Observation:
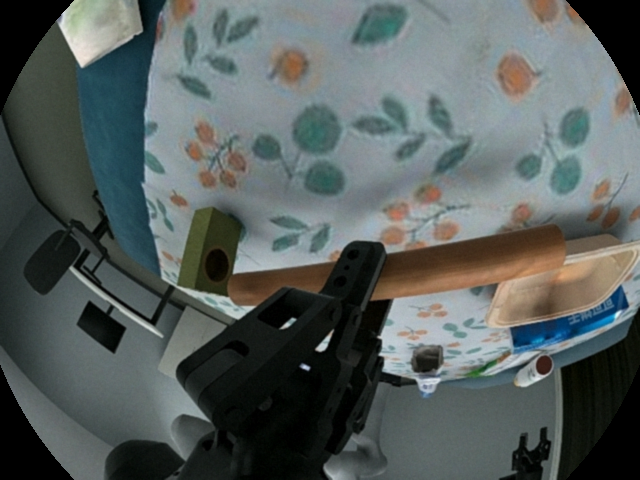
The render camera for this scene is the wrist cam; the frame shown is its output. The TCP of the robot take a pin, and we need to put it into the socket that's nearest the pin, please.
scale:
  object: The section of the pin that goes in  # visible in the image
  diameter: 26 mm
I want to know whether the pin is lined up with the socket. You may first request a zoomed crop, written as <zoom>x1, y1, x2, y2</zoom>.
<zoom>150, 180, 380, 410</zoom>
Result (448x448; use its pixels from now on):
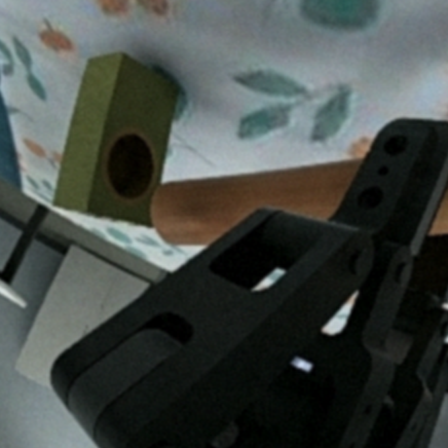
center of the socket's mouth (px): [131, 166]
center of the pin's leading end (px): [171, 212]
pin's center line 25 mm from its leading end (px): [216, 209]
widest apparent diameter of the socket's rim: 65 px
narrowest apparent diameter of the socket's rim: 46 px
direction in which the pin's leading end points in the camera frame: [-0.89, 0.17, 0.43]
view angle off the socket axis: 43°
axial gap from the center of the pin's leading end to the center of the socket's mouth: 29 mm
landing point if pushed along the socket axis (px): [124, 207]

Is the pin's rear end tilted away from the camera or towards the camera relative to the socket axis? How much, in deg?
5° towards

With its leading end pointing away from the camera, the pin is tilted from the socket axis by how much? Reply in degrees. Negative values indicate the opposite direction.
5

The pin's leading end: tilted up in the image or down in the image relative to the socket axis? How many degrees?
7° down

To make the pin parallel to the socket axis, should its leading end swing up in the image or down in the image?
up

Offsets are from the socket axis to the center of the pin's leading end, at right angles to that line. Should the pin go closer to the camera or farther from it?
Farther

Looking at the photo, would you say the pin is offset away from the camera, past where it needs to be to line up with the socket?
No

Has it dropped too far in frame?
Yes

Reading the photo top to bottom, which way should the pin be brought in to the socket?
Toward the top
